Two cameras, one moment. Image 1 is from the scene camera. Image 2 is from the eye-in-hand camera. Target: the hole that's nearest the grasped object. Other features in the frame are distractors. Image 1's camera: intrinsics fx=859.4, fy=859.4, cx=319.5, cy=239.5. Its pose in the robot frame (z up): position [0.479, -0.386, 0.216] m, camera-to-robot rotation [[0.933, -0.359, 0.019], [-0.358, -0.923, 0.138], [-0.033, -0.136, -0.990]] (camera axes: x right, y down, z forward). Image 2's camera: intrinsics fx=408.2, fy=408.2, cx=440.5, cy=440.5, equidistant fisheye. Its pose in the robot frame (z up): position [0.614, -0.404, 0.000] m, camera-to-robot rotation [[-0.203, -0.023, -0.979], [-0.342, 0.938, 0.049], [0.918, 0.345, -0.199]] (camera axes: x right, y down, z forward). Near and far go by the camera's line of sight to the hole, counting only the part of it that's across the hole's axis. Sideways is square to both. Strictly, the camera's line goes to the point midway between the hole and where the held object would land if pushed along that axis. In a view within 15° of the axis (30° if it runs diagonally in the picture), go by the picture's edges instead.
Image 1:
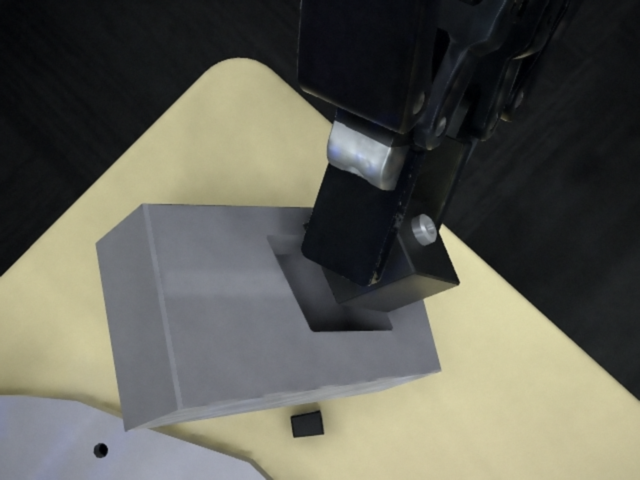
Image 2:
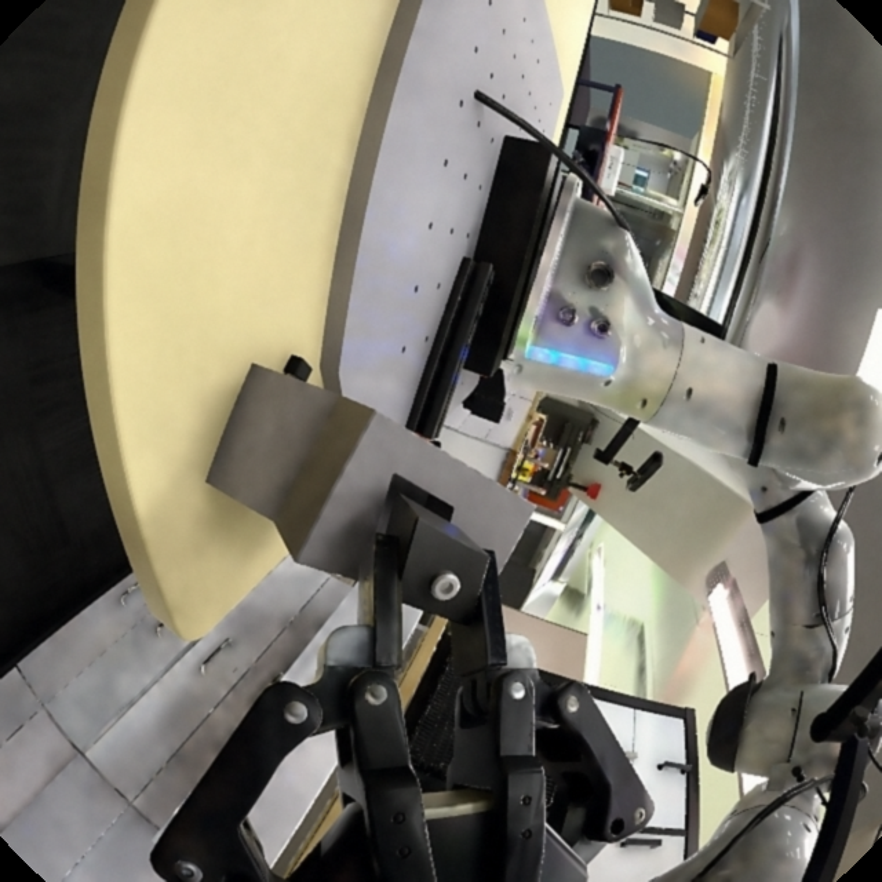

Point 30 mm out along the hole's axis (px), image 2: (469, 573)
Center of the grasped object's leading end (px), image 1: (345, 270)
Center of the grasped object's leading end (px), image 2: (421, 544)
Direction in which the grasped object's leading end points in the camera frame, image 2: [-0.32, -0.14, 0.94]
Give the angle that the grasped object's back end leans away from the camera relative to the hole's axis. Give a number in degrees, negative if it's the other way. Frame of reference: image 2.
-16
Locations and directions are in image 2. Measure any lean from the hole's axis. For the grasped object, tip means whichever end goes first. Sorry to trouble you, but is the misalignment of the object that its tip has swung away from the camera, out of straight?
Yes
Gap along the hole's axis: 6 mm
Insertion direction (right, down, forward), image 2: [-0.56, -0.25, 0.79]
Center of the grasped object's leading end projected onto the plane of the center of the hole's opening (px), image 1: (331, 277)
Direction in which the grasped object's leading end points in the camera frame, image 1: [-0.79, 0.36, 0.51]
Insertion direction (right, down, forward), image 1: [-0.59, 0.34, 0.74]
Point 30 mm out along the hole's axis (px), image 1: (402, 249)
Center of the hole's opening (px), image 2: (415, 531)
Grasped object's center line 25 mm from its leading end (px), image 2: (446, 577)
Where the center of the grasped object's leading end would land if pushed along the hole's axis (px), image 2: (411, 535)
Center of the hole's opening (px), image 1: (331, 284)
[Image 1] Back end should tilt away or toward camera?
toward
